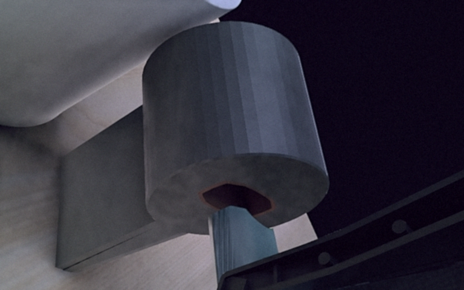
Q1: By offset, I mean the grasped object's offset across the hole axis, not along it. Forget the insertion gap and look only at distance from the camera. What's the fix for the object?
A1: Move it away from the camera.
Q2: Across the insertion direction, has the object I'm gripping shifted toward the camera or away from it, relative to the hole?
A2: It has shifted toward the camera.
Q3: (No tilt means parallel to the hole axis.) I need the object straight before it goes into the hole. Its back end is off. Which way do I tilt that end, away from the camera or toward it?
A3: Away from the camera.
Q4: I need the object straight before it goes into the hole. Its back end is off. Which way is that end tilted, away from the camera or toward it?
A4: Toward the camera.
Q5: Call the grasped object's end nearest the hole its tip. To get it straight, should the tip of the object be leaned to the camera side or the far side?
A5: Lean it 9° to the camera side.
